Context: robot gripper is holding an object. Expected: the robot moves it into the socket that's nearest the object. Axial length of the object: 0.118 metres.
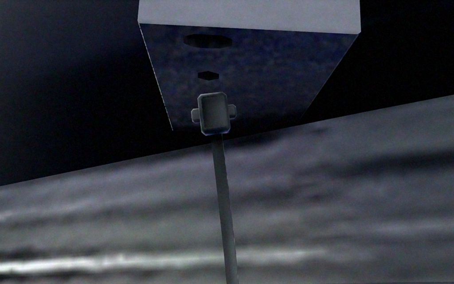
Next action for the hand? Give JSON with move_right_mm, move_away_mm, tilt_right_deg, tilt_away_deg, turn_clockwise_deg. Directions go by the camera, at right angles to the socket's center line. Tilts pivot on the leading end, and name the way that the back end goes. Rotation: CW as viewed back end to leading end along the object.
{"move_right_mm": -1.6, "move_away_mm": 0.8, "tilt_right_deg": -7, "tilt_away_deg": -7, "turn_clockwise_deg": 0}
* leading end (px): (211, 94)
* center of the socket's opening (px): (207, 41)
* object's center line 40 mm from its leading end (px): (223, 261)
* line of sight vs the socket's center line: 63.1 degrees
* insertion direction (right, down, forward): [0.04, -0.97, 0.24]
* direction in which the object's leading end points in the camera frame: [-0.07, -0.99, 0.11]
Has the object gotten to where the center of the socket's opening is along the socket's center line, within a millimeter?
no
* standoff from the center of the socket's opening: 14.3 mm
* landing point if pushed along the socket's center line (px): (214, 40)
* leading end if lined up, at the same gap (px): (205, 95)
